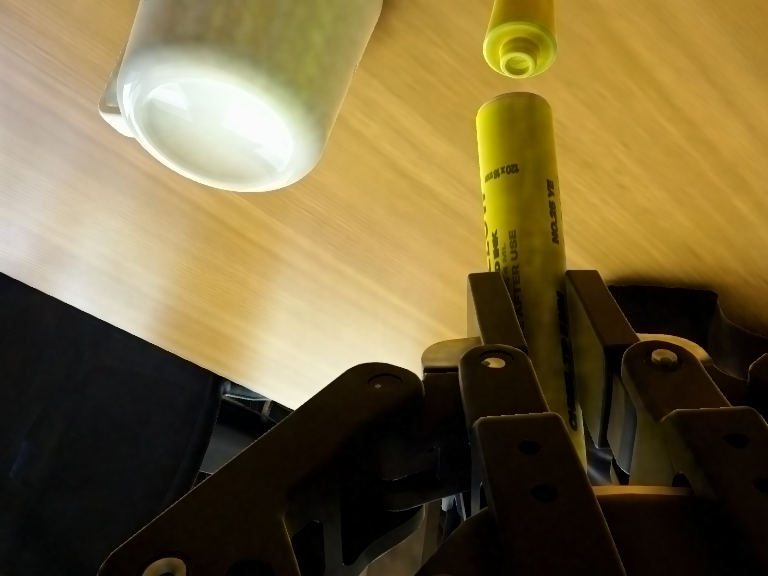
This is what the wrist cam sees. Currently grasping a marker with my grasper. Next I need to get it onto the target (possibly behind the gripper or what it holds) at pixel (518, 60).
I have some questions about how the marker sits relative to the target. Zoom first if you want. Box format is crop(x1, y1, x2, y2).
crop(360, 0, 620, 260)
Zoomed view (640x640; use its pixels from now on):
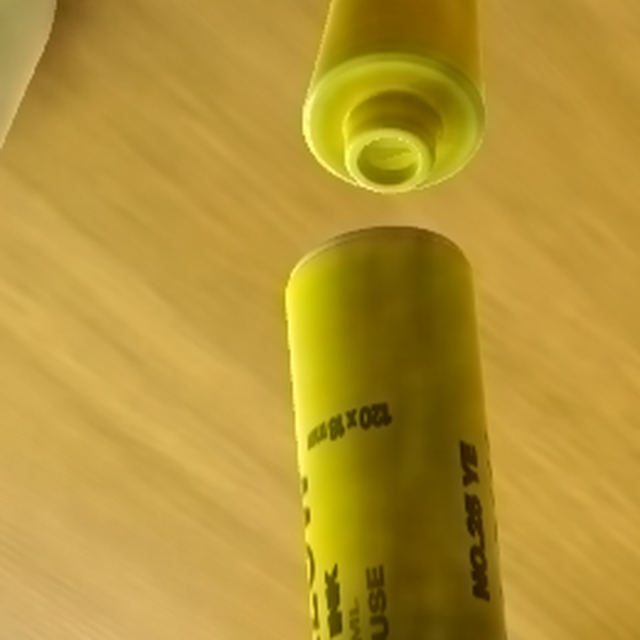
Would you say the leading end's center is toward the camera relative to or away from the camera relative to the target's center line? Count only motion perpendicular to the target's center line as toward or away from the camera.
Away
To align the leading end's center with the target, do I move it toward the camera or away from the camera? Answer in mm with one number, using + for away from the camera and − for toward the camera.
-1.9
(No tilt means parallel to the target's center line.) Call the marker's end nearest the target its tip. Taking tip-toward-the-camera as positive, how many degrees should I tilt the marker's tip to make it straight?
-11 degrees
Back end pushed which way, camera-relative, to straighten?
Toward the camera.
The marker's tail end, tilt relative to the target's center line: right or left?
Right
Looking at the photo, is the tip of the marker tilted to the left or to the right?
To the left.
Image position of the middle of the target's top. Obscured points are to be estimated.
(390, 149)
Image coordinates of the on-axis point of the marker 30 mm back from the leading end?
(401, 551)
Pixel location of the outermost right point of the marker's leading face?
(471, 267)
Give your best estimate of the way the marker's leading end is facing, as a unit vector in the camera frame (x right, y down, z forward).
[-0.02, -0.94, 0.35]
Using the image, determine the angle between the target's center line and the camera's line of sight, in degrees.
43 degrees
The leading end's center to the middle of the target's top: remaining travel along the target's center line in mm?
15.3 mm
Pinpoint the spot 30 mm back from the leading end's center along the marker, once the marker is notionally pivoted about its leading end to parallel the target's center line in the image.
(353, 518)
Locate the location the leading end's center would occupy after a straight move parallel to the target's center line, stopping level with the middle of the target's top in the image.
(389, 163)
